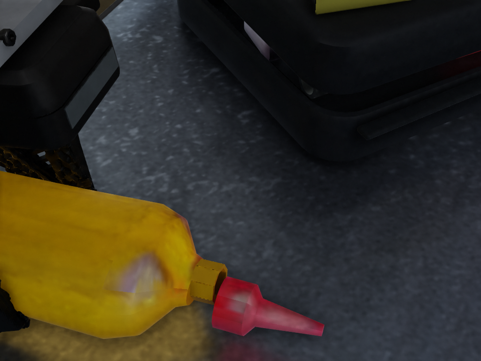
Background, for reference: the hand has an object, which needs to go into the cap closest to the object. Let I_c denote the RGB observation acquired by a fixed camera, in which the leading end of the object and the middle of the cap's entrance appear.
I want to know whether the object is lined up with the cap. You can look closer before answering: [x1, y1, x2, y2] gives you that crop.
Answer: [80, 171, 270, 361]
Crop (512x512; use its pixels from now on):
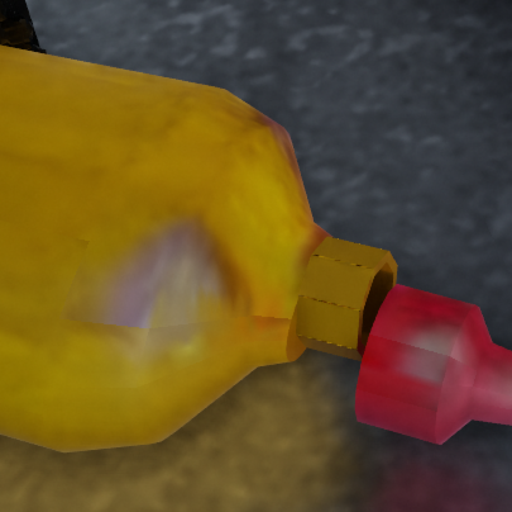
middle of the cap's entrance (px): (381, 353)
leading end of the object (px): (377, 306)
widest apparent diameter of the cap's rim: 124 px
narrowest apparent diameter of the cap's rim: 29 px
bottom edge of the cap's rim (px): (364, 414)
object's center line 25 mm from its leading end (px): (210, 265)
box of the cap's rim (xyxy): [359, 293, 403, 413]
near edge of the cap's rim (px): (366, 349)
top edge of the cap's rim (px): (398, 292)
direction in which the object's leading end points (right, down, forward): [0.94, 0.19, -0.28]
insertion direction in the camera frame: [0.94, 0.22, -0.25]
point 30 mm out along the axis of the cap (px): (181, 295)
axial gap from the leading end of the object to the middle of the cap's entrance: 2 mm
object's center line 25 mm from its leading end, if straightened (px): (209, 259)
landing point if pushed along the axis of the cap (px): (388, 309)

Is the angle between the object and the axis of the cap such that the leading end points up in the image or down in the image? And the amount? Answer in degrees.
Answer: 1.8° up

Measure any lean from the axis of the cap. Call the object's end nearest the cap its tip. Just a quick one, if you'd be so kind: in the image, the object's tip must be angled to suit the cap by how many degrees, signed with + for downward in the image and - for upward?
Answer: +1.8°

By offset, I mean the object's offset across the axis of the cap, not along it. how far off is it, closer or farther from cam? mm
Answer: closer, 3 mm

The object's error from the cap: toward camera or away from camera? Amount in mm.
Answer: Toward camera, 3 mm.

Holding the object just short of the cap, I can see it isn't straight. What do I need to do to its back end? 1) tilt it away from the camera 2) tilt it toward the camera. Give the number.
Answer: 2
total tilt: 2.7°
